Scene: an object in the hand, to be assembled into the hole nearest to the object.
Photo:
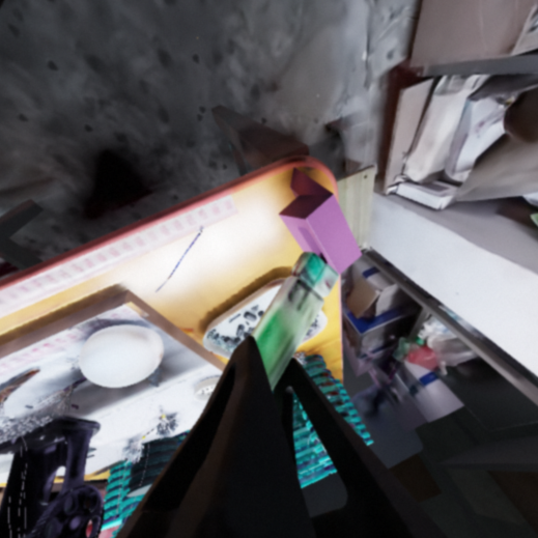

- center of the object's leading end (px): [323, 262]
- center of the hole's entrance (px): [313, 245]
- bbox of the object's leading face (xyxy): [306, 249, 339, 274]
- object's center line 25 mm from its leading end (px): [301, 298]
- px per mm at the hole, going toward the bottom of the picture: 1.5
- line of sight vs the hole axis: 74°
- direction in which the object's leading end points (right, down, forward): [0.53, -0.84, 0.10]
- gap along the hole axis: 6 mm
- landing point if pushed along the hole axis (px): [330, 256]
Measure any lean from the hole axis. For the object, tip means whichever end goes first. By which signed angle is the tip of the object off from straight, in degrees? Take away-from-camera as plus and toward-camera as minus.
+6°
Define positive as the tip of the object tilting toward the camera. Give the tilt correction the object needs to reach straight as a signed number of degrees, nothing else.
6
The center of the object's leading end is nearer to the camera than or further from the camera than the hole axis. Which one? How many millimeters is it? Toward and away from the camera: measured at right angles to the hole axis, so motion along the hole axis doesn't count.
Unclear from this view: somewhere between 20 mm nearer and 10 mm nearer. I'd look again from closer, or from another side.
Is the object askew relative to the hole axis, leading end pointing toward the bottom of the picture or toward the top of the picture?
up
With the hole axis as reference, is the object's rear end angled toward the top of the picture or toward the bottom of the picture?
down
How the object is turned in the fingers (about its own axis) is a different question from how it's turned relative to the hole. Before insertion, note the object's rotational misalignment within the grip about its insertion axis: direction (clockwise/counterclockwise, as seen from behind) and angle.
Clockwise, 7°
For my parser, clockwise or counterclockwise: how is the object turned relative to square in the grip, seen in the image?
clockwise
